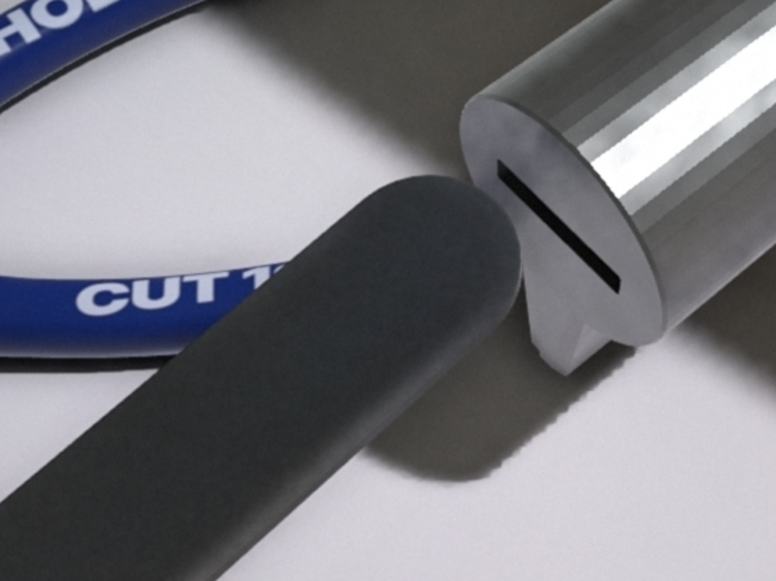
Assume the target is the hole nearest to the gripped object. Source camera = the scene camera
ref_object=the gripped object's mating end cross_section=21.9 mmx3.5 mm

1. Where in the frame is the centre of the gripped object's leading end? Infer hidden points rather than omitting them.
(496, 205)
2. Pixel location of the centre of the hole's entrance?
(557, 226)
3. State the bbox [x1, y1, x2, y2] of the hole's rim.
[497, 157, 621, 296]
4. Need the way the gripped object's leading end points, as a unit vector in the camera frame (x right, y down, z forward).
[0.70, -0.65, 0.31]
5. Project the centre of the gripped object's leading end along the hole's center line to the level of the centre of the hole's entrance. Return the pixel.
(546, 168)
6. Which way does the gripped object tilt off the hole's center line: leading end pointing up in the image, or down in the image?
Up
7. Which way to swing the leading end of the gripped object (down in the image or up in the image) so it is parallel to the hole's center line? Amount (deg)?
Down, 4°
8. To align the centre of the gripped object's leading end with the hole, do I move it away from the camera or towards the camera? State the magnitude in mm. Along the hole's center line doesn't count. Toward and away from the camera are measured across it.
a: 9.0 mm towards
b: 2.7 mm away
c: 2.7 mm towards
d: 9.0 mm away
d
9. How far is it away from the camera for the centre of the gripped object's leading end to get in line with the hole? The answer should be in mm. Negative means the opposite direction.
+9.0
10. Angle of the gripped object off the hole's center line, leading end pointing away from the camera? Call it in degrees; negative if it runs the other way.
-7
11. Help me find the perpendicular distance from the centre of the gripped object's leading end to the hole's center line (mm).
11.1 mm
